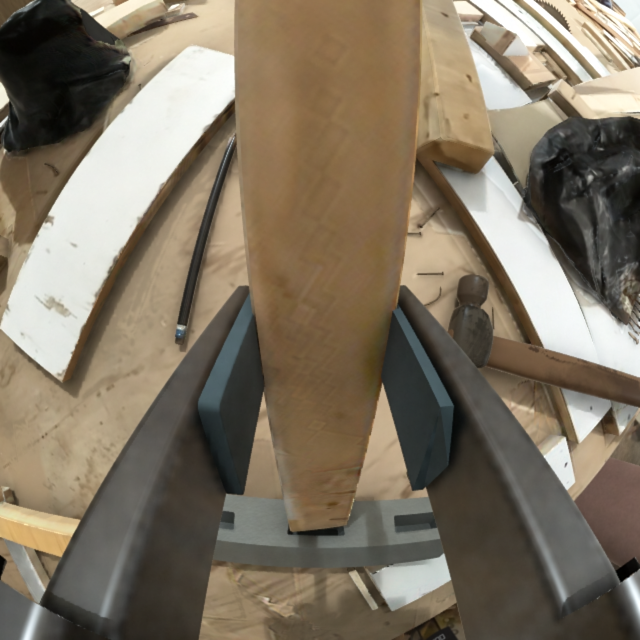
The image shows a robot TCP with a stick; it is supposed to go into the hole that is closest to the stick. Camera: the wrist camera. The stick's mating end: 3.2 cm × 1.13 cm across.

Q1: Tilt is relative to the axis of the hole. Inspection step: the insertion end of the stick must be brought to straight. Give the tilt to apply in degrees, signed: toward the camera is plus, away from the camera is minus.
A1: 7.8°

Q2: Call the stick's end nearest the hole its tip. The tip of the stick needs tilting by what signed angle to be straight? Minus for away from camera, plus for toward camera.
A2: +7.8°

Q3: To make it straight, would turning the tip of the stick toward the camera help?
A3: Yes

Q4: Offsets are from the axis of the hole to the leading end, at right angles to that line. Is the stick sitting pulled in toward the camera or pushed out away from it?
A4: Pushed out away from the camera, 1.7 mm.

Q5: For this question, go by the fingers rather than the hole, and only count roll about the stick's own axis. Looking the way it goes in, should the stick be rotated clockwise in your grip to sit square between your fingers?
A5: Yes

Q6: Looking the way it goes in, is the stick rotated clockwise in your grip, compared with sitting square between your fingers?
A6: No

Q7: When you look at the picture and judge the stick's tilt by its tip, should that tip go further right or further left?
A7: The tip should go further left.

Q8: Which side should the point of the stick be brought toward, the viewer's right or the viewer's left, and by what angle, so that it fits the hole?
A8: The viewer's left, 3.7°

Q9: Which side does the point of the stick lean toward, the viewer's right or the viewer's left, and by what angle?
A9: The viewer's right, 3.7°

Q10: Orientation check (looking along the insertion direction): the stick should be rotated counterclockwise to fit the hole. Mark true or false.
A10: False
